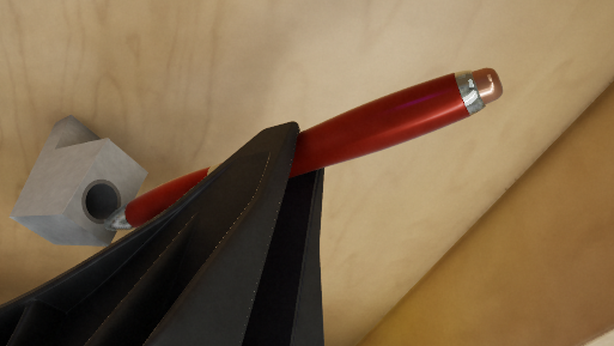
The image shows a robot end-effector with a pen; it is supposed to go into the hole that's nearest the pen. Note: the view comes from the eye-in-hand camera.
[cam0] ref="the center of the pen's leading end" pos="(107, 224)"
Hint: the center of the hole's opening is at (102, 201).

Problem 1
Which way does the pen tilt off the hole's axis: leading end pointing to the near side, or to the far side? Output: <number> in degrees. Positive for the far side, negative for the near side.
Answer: -7
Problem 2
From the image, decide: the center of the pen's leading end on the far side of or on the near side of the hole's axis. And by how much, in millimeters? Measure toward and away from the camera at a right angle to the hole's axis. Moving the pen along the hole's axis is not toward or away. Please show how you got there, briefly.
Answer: Leading end at (107, 224), hole at (102, 201)
Gap along the axis ≈ 2.4 mm
Pushed straight in, it lands at (103, 224)
Its miss has a component of 1.7 px to the far side
Scale that way ≈ 2.38 px/mm
Offset = 1.7 / 2.38 = 0.7 mm
So: 0.7 mm to the far side
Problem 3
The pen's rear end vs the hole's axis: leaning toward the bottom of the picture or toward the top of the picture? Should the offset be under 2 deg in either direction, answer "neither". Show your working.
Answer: Leading end at (107, 224)
50 mm back along its center line: (212, 186)
If it were straight, that would be at (203, 223)
The difference has a component of 36.2 px toward the top of the picture
At about 3.27 px/mm, that's 36.2 / 3.27 = 11.1 mm
Its rear end leans asin(11.1 / 50) = 13° that way, so its leading end points toward the bottom of the picture
So: Up
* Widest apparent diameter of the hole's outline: 36 px
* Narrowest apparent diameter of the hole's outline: 32 px
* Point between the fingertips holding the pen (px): (294, 143)
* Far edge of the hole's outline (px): (117, 201)
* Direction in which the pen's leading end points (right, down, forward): [-0.81, 0.32, 0.49]
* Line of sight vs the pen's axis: 42 deg
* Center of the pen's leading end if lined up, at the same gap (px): (105, 201)
